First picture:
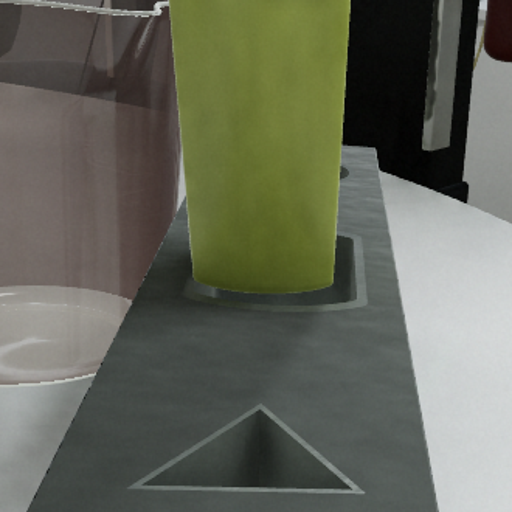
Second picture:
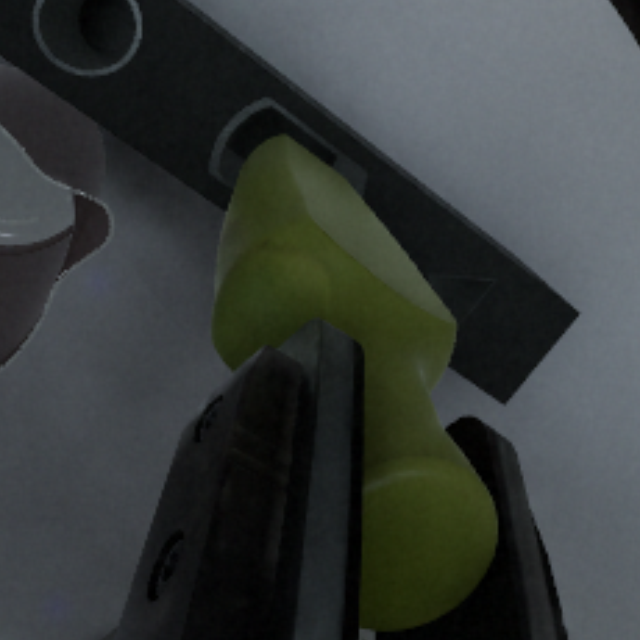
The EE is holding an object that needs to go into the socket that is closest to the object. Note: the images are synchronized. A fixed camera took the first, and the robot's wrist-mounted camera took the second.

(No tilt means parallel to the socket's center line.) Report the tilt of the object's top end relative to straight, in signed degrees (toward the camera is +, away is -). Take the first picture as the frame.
+2.2°
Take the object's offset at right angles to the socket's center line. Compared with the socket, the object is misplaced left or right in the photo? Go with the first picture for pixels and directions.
Left
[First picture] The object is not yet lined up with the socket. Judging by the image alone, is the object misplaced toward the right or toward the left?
Toward the left
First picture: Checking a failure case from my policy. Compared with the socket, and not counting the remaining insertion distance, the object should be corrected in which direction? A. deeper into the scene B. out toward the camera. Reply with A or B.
A
